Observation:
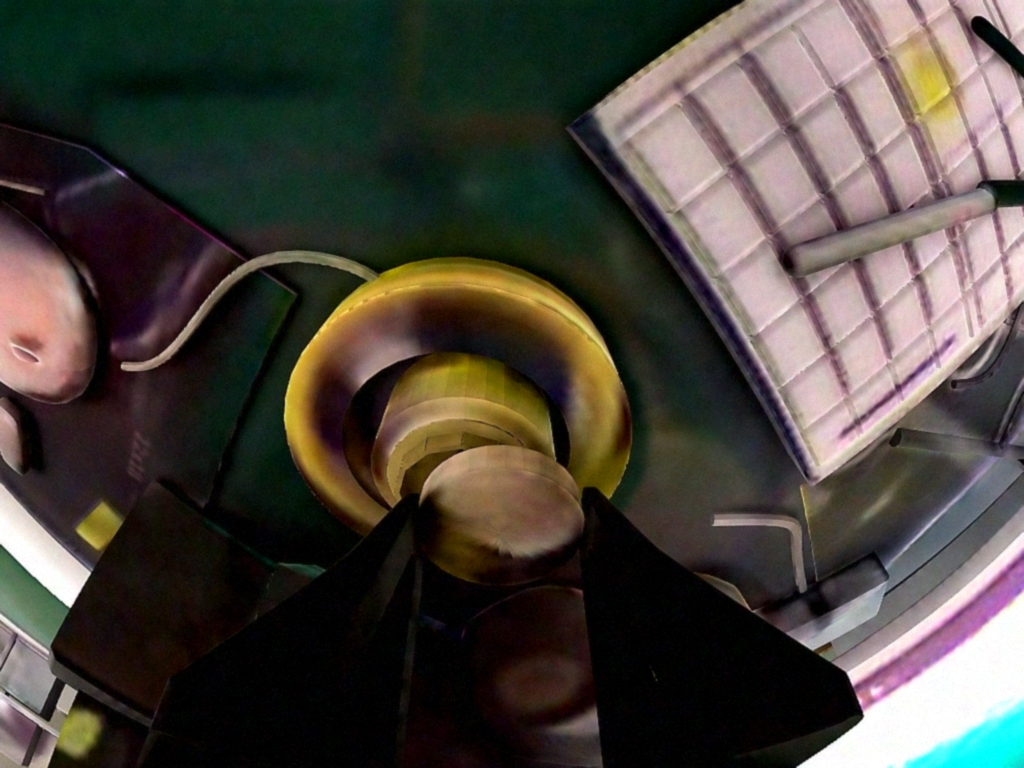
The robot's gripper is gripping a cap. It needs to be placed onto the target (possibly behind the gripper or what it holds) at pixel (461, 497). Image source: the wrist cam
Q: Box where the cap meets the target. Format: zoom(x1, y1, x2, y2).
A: zoom(190, 340, 570, 720)
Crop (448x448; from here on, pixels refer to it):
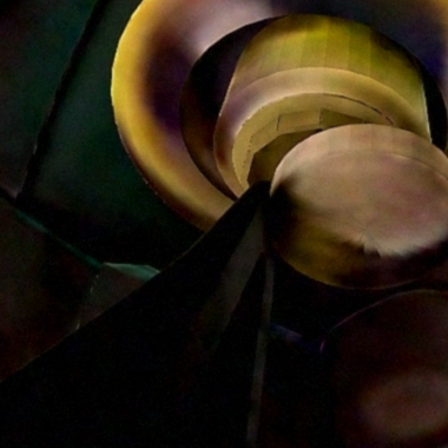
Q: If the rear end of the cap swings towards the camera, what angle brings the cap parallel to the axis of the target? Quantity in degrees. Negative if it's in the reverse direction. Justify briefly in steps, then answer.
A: Leading end at [365, 200]
10 mm back along its center line: [365, 234]
If it were straight, that would be at [365, 236]
The difference has a component of 1.6 px towards the camera
At about 3.22 px/mm, that's 1.6 / 3.22 = 0.5 mm
Its rear end leans asin(0.5 / 10) = 3° that way, so its leading end points away from the camera
Final answer: -3
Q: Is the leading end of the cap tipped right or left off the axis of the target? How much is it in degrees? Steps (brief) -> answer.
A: Leading end at [365, 200]
10 mm back along its center line: [365, 234]
If it were straight, that would be at [365, 236]
The difference has a component of 0.2 px left
At about 5.08 px/mm, that's 0.2 / 5.08 = 0.0 mm
Its rear end leans asin(0.0 / 10) = 0° that way
Final answer: 0°
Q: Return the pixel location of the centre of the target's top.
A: [319, 185]
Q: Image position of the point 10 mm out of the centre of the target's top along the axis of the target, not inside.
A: [316, 219]
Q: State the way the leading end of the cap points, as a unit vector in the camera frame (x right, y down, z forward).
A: [-0.02, -0.47, 0.88]
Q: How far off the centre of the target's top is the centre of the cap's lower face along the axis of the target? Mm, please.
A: 3.9 mm
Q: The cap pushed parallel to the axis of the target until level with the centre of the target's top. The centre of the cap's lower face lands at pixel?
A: [365, 187]
